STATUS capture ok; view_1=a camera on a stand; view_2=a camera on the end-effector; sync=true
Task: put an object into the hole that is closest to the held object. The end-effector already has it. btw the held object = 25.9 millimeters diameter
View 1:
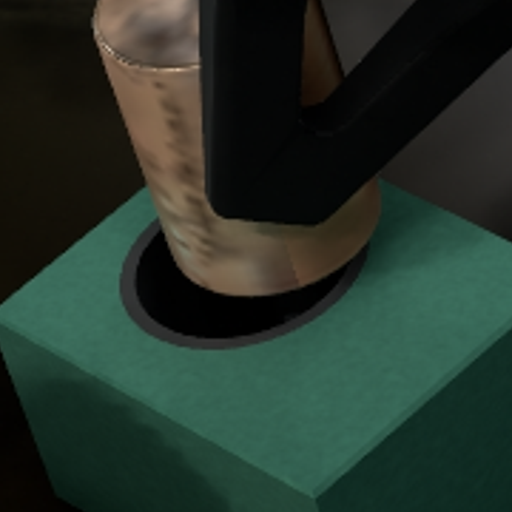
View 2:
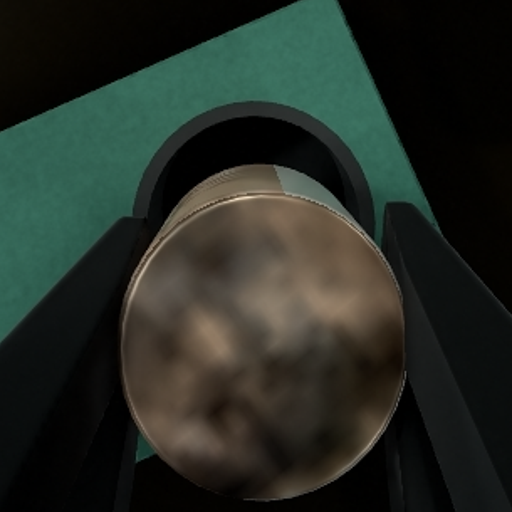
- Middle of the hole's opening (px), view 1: (243, 260)
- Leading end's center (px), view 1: (277, 224)
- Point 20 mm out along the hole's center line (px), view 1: (203, 135)
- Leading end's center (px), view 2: (259, 272)
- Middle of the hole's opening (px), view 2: (253, 225)
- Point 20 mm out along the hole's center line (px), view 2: (253, 251)
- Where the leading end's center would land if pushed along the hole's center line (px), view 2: (258, 268)
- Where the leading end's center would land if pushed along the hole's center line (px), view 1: (282, 240)
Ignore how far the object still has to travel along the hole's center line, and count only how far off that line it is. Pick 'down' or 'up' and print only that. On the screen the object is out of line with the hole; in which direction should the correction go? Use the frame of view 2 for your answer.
up
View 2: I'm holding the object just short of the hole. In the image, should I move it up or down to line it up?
up
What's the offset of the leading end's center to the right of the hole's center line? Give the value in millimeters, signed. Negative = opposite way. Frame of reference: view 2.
1
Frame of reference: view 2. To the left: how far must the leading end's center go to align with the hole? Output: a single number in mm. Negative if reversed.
1
